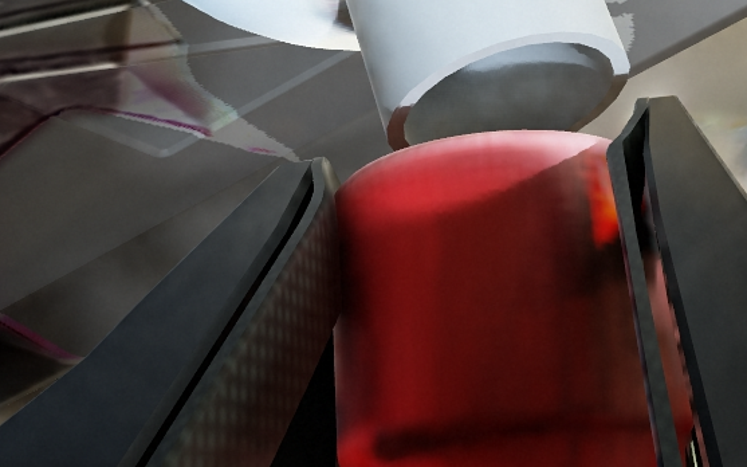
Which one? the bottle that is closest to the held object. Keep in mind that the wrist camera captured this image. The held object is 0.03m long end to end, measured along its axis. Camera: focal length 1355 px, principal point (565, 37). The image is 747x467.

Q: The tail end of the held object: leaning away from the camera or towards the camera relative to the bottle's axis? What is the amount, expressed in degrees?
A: Away, 4°
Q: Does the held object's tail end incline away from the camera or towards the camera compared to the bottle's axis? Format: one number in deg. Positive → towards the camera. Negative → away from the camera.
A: -4
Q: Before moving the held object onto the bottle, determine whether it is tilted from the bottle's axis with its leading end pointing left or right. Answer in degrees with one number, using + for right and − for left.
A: 13
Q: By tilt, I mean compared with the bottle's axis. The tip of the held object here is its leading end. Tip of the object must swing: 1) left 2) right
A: 1
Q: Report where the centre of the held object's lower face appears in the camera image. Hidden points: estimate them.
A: (495, 185)
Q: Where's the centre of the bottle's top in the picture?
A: (510, 104)
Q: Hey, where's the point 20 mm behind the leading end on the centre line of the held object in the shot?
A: (517, 423)
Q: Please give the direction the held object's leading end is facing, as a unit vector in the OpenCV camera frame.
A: [-0.11, -0.90, 0.43]
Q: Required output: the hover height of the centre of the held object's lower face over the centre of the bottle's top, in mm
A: 7.1 mm
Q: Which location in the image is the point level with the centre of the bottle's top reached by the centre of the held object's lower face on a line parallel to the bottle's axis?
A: (472, 114)
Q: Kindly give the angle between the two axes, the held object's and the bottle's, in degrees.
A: 13°
